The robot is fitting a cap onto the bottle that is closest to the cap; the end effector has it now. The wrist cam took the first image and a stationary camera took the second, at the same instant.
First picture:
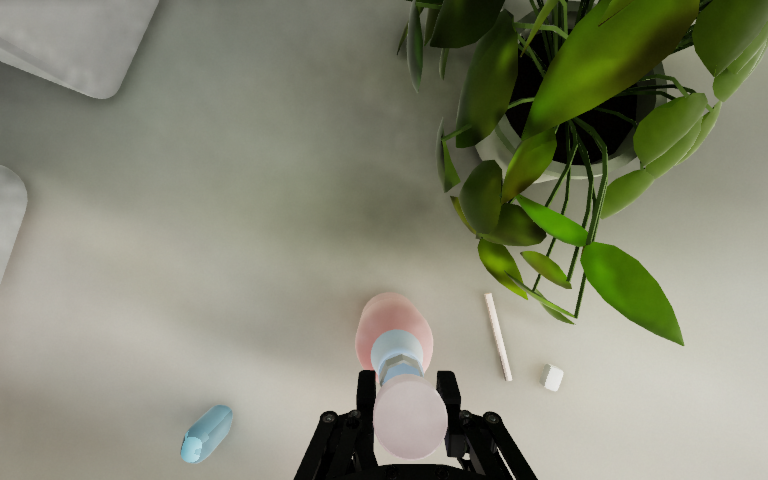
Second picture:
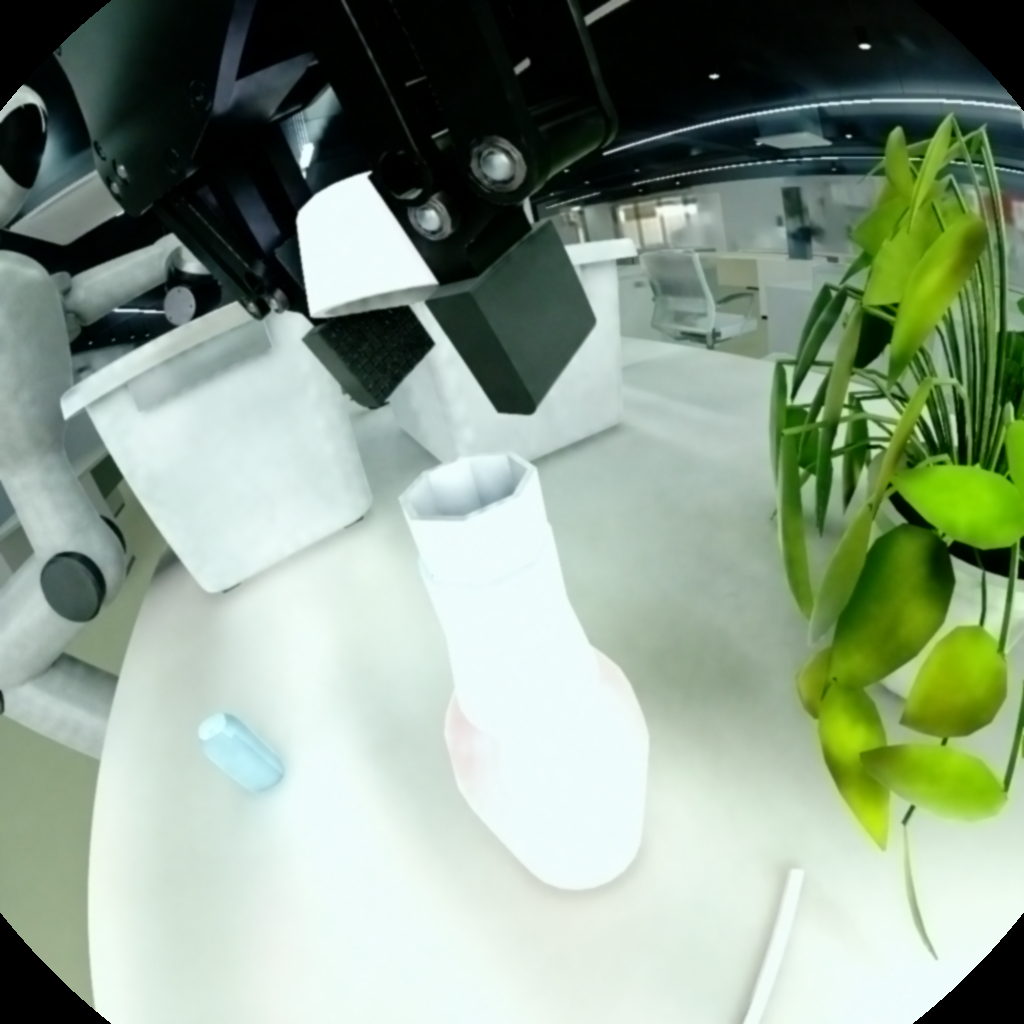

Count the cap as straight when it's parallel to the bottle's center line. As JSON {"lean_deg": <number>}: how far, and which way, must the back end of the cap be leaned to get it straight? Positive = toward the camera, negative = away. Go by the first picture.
{"lean_deg": -8.9}
